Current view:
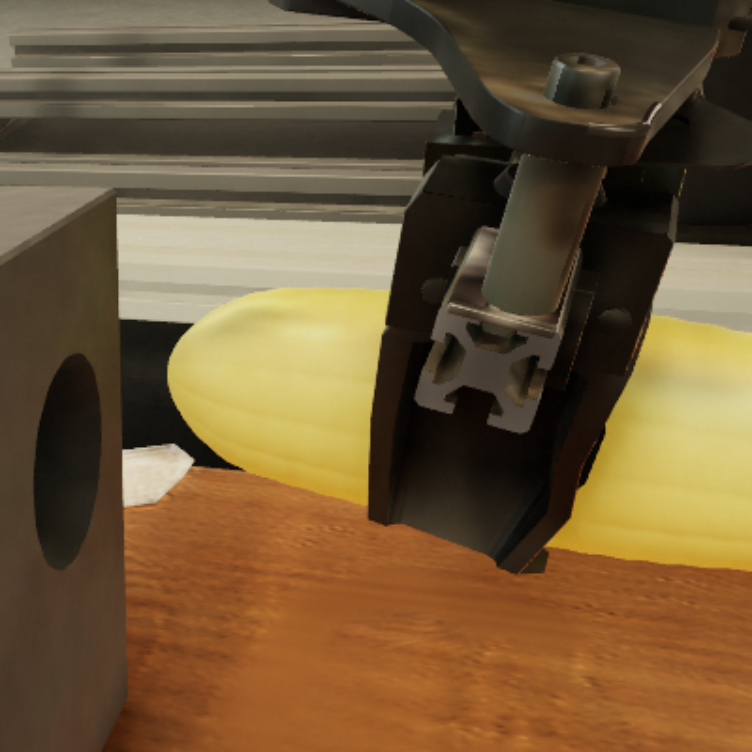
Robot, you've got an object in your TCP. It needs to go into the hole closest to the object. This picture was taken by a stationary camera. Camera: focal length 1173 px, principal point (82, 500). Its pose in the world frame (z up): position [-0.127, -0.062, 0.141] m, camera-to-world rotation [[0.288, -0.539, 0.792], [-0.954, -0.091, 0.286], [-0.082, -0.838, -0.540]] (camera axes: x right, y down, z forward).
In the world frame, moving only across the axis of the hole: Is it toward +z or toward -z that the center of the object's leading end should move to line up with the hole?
-z
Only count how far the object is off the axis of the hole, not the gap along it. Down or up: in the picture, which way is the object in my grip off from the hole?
up
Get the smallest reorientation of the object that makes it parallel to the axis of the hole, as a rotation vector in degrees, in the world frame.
[-3, 0, 5]
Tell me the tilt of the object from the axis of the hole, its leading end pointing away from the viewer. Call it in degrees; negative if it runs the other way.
2.9
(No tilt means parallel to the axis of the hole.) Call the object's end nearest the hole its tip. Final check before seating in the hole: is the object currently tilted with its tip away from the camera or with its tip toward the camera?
It is tilted with its tip 2.9° away from the camera.
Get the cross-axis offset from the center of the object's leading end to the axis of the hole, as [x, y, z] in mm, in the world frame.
[-21.1, 0.0, -4.5]
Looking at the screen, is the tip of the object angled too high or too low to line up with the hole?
Too high
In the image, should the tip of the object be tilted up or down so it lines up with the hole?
down
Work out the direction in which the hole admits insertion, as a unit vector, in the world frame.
[0.00, 1.00, 0.00]
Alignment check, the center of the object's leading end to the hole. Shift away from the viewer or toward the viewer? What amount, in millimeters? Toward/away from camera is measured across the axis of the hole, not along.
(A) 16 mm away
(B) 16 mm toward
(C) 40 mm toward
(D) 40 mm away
B
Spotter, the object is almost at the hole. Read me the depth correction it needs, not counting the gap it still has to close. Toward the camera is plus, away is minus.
+16 mm
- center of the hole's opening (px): (70, 461)
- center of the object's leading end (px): (170, 366)
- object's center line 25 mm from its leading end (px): (341, 392)
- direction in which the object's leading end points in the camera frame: [-0.93, -0.18, 0.33]
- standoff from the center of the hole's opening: 9 mm
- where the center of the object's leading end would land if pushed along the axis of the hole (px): (110, 362)
